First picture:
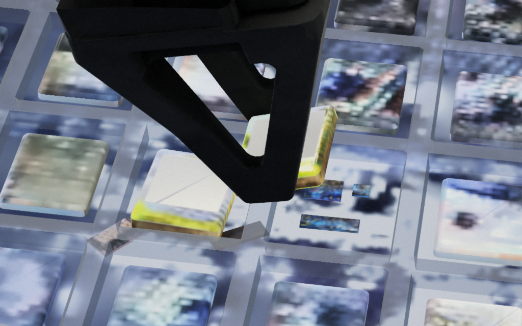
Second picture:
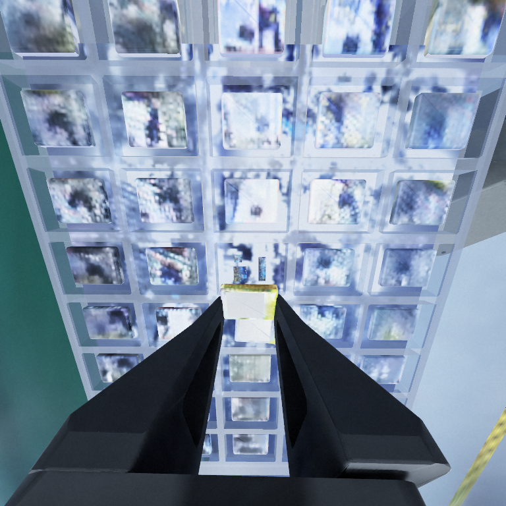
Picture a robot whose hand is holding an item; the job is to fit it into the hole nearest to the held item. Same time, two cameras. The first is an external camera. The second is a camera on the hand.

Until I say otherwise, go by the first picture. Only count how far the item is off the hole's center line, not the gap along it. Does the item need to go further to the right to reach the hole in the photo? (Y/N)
Y
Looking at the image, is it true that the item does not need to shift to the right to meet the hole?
No
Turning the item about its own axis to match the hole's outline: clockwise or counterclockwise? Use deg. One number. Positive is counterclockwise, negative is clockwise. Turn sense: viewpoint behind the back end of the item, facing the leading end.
+0.5
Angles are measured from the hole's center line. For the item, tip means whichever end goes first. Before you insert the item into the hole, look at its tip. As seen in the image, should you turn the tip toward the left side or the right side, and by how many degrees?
The left side, 17.6 degrees
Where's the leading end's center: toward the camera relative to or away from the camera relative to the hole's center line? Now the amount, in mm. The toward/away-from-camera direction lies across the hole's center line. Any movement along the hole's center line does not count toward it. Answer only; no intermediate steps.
Away, 3 mm
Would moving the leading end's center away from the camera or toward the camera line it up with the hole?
Toward
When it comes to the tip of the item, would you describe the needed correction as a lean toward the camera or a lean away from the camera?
Away
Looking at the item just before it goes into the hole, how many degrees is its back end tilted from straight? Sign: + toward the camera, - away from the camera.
-2.9°
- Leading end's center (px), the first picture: (288, 157)
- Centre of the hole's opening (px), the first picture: (337, 194)
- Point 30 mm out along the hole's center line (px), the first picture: (340, 113)
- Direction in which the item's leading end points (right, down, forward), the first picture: [0.30, 0.77, 0.57]
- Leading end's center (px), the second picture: (249, 299)
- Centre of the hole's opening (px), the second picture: (251, 270)
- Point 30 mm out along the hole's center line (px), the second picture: (250, 291)
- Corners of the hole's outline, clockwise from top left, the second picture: (214, 242), (288, 242), (285, 295), (216, 295)
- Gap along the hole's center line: 11 mm
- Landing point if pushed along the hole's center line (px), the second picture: (249, 290)
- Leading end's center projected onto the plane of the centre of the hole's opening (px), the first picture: (287, 187)
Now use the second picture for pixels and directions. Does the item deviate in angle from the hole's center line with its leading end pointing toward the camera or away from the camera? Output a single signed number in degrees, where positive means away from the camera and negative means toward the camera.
-17.8
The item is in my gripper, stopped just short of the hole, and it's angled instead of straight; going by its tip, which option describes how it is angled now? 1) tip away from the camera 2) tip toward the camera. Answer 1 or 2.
2
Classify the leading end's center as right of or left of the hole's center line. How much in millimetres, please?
Left, 1 mm
